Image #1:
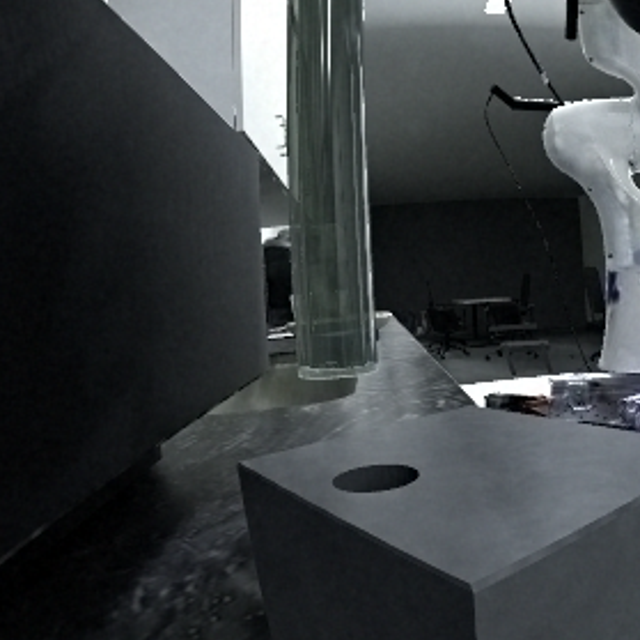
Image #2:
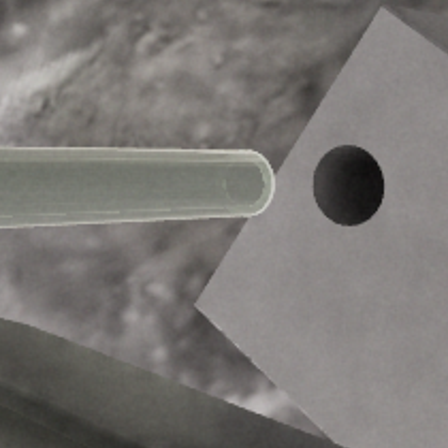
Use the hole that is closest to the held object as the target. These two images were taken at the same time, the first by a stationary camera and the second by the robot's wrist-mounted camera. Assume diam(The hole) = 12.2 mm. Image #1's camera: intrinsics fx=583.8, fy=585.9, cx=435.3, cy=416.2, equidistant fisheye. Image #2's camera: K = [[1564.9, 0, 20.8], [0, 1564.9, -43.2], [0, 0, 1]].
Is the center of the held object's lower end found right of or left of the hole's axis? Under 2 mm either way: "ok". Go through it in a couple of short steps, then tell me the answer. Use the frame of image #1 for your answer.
Leading end at (338, 372), hole at (375, 477)
Gap along the axis ≈ 15.9 mm
Pushed straight in, it lands at (352, 497)
Its miss has a component of 24.7 px left
Scale that way ≈ 7.51 px/mm
Offset = 24.7 / 7.51 = 3.3 mm
=> left

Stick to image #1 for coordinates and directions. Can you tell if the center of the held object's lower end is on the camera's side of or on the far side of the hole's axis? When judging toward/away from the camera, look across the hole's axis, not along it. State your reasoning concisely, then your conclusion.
Image #1: leading end at (338, 372), hole at (375, 477)
Image #2: leading end at (246, 182), hole at (347, 185)
Let g be the gap along the axis, d the offset away from image #1's camera, and s the offset to the right in image #1
s ≈ -3.3 mm
In image #1 it looks 12.9 mm out along the axis: 0.95 g + 0.3 d + 0.01 s = 12.9
In image #2 it looks 14.8 mm out along the axis: 0.49 g - 0.79 d - 0.37 s = 14.8
Solving: g = 15.9 mm, d = -7.3 mm
=> camera's side
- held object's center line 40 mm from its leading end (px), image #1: (325, 54)
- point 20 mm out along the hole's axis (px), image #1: (360, 332)
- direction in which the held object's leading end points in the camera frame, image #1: [0.05, 0.98, 0.20]
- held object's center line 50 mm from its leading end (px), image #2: (32, 186)
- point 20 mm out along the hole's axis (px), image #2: (278, 183)
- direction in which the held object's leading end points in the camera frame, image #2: [0.64, 0.10, 0.76]
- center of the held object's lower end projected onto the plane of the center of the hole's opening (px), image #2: (301, 184)

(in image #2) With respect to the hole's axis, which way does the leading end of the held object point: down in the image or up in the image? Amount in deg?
up, 1°

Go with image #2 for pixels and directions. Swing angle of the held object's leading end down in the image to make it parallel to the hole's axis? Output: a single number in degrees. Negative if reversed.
1
